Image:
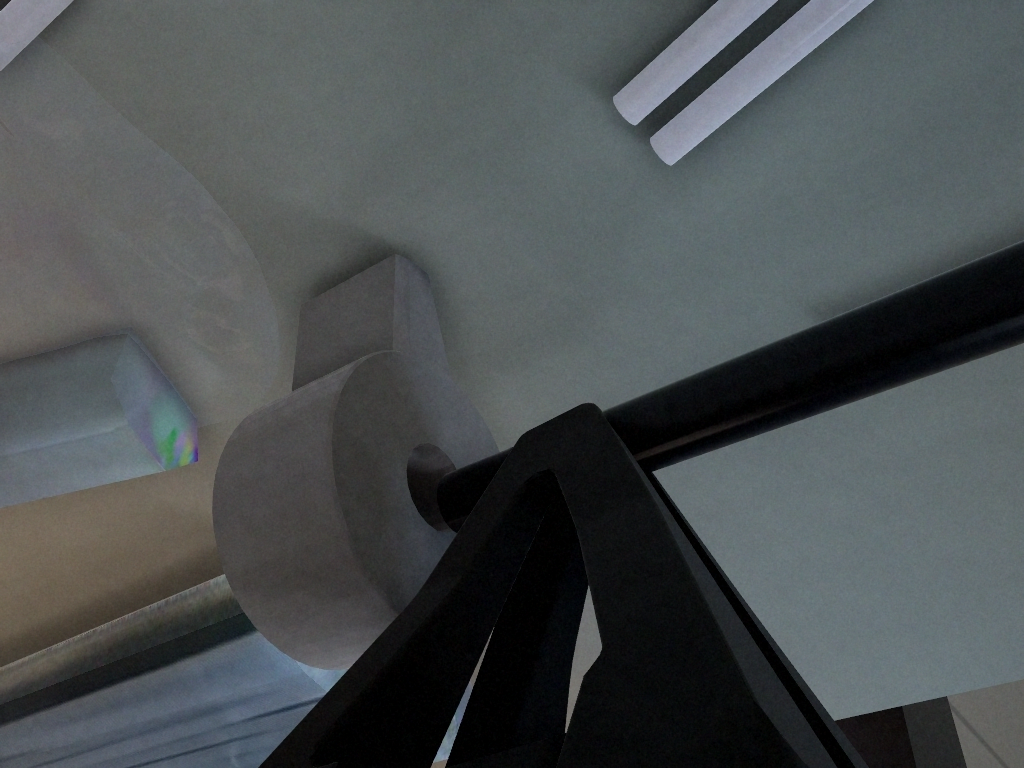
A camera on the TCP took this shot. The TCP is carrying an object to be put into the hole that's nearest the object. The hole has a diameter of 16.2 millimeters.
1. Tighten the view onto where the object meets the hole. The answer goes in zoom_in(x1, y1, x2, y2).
zoom_in(300, 410, 550, 660)
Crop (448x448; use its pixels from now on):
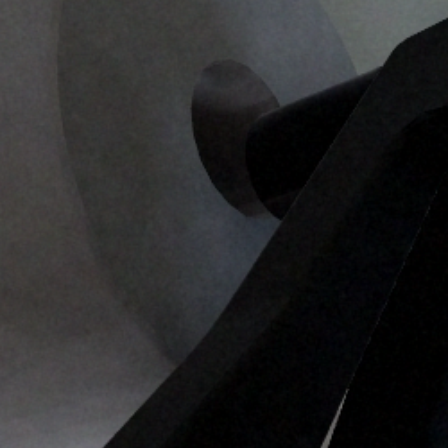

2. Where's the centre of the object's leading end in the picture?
(285, 168)

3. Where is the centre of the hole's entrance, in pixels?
(245, 138)

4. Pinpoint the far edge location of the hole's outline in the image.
(288, 123)

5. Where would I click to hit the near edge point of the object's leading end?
(250, 181)

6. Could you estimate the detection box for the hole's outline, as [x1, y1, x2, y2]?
[191, 59, 295, 219]

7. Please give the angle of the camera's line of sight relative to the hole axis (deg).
56 degrees

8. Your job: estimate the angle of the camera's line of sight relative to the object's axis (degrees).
52 degrees

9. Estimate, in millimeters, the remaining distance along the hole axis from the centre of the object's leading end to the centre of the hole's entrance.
3.0 mm

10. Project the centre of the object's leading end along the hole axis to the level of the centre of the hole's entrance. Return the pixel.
(260, 176)

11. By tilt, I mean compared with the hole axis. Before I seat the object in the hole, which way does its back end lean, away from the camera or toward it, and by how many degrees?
Toward the camera, by 4 degrees.

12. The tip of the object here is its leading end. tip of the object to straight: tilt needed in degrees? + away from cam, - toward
-4°

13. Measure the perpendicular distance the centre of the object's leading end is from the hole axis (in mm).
4.1 mm
